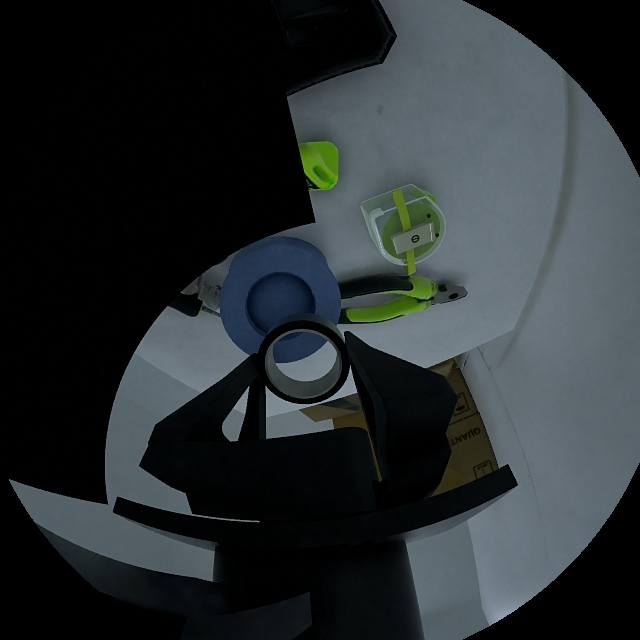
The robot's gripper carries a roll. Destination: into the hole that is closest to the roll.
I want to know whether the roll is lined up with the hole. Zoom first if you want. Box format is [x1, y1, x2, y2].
[170, 240, 380, 450]
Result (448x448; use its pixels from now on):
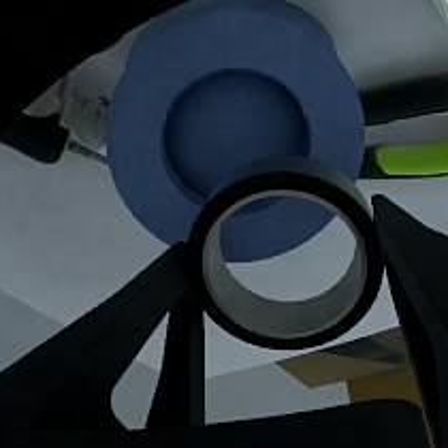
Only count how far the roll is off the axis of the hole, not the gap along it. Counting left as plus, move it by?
10 mm
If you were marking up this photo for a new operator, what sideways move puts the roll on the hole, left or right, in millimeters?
Left, 10 mm
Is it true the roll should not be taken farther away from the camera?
Yes
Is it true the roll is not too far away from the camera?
No
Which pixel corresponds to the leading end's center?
[287, 241]
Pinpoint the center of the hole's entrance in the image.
[235, 144]
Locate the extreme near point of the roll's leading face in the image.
[272, 155]
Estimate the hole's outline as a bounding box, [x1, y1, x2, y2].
[159, 67, 310, 215]
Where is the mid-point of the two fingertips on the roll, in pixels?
[281, 239]
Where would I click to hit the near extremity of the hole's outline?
[222, 68]
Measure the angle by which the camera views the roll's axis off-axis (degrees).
23°
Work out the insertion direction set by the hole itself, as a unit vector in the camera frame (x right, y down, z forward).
[-0.17, -0.29, 0.94]
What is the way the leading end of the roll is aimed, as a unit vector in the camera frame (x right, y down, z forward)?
[-0.02, -0.26, 0.97]
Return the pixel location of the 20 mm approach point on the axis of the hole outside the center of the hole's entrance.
[236, 160]
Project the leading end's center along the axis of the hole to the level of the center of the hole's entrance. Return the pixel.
[275, 197]
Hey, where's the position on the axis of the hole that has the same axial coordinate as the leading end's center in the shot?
[237, 177]
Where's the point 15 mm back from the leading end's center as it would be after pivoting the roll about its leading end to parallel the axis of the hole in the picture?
[293, 265]
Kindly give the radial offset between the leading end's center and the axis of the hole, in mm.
24 mm
